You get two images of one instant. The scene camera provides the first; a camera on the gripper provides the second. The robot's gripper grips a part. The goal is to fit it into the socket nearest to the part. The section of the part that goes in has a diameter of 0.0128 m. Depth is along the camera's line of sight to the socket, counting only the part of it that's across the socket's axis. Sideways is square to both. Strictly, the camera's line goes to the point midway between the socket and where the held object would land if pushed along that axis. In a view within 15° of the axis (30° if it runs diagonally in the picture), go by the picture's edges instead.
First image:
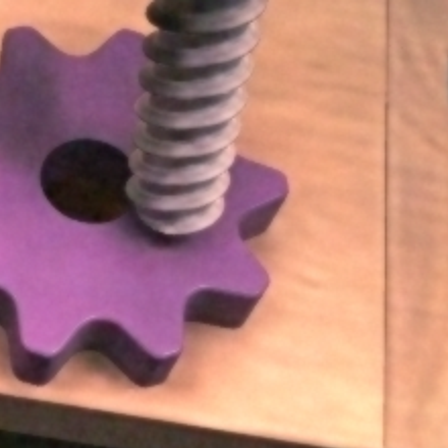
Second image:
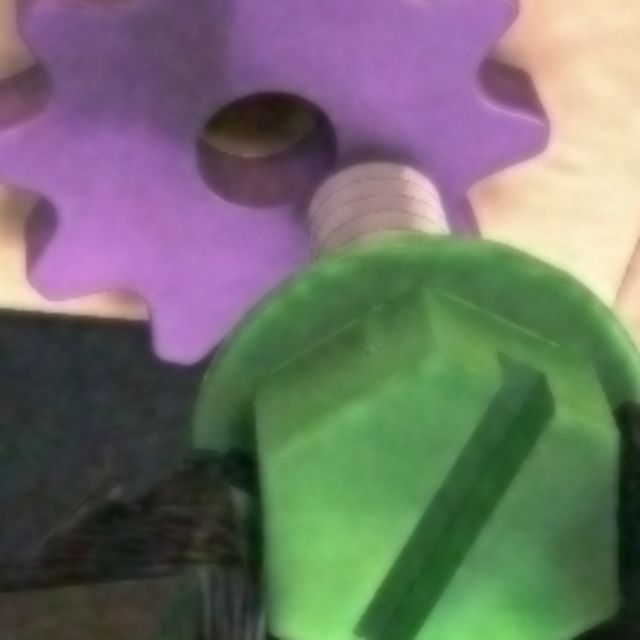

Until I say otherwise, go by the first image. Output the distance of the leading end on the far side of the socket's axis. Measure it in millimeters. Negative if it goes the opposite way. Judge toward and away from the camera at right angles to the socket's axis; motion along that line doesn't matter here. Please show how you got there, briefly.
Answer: The first image: leading end at (179, 207), socket at (90, 180)
The second image: leading end at (380, 210), socket at (266, 151)
Let g be the gap along the axis, d the offset away from the first image's camera, and s the offset to the right in the first image
s ≈ 12.1 mm
In the first image it looks -0.1 mm out along the axis: 0.61 g + 0.79 d - 0.05 s = -0.1
In the second image it looks 7.7 mm out along the axis: 0.59 g - 0.67 d + 0.46 s = 7.7
Solving: g = 2.3 mm, d = -1.1 mm
So: -1.1
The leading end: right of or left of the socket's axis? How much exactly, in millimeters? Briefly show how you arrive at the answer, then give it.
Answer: Leading end at (179, 207), socket at (90, 180)
Gap along the axis ≈ 2.4 mm
Pushed straight in, it lands at (174, 217)
Its miss has a component of 92.3 px right
Scale that way ≈ 7.64 px/mm
Offset = 92.3 / 7.64 = 12.1 mm
So: Right, 12.1 mm
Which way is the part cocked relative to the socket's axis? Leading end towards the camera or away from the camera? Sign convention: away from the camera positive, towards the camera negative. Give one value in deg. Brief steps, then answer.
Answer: If it were straight, the part would be seen about 38° from end-on
It's seen about 50° from end-on
Its back end leans 50 - 38 = 12° away from the camera, so its leading end points towards the camera
So: -12
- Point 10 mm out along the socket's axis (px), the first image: (105, 130)
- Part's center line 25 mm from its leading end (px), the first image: (208, 29)
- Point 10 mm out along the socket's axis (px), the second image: (280, 216)
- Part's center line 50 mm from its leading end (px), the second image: (438, 471)
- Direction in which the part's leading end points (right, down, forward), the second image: [-0.03, -0.36, 0.93]
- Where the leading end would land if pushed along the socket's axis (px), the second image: (376, 195)
